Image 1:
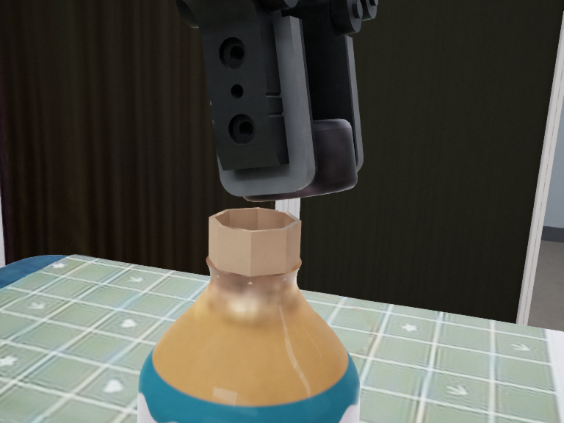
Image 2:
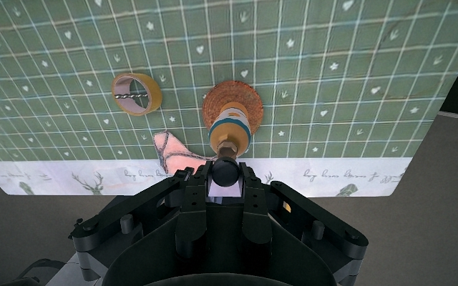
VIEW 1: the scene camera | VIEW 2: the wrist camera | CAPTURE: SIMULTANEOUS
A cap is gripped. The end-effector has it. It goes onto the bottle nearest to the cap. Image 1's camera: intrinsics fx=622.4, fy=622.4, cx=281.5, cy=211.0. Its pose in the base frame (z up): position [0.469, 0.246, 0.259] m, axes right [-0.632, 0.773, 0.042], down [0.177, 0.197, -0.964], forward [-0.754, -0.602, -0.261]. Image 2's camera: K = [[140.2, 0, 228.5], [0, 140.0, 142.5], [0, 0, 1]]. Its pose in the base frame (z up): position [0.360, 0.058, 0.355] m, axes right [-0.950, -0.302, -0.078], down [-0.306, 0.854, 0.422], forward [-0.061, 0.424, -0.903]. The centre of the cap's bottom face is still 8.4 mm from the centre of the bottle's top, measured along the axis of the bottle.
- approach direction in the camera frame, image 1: [-0.04, 0.96, 0.26]
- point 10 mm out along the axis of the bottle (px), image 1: [256, 182]
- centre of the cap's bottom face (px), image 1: [300, 194]
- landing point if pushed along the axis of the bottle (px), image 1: [298, 225]
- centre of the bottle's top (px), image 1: [254, 218]
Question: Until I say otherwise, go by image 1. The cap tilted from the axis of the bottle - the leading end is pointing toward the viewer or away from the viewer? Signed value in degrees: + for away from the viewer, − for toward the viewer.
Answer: -10
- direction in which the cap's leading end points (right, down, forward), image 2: [-0.02, -0.20, 0.98]
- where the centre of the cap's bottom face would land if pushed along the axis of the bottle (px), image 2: [226, 164]
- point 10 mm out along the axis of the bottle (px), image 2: [225, 159]
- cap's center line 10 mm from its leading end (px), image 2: [225, 171]
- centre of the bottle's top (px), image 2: [226, 155]
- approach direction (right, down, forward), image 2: [0.08, -0.42, 0.90]
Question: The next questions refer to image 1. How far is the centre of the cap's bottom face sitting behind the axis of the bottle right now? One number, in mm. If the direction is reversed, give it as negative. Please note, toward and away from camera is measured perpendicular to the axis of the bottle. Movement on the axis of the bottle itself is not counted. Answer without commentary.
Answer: -5
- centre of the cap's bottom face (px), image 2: [225, 168]
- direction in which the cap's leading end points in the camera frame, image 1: [0.14, 0.99, 0.08]
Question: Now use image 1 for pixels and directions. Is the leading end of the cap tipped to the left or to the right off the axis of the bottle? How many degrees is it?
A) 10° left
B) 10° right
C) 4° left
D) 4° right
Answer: B
